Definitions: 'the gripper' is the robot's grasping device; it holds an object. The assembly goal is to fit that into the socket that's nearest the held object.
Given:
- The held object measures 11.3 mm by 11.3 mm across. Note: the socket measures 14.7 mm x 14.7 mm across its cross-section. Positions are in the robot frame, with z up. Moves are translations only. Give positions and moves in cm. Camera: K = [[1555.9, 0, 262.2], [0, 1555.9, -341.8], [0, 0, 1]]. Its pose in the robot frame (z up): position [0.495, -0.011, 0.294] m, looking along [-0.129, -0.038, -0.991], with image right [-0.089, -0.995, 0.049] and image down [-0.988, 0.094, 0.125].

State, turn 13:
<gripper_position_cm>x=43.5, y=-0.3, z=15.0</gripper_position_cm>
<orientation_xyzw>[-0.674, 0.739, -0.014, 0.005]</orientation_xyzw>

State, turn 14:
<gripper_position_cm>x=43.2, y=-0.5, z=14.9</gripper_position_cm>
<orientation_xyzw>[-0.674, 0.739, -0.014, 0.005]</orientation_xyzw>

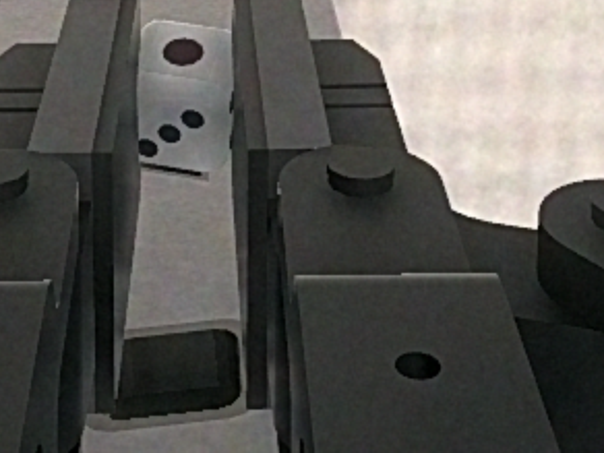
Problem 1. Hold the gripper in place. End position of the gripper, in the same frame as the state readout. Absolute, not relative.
x=43.2, y=-0.5, z=14.9
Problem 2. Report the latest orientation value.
[-0.674, 0.739, -0.014, 0.005]
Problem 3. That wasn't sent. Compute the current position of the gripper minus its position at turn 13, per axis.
x=-0.3, y=-0.2, z=-0.1
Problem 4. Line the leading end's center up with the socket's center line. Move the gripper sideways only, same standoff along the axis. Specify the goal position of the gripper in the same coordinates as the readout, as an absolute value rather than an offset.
x=43.2, y=-0.1, z=14.9
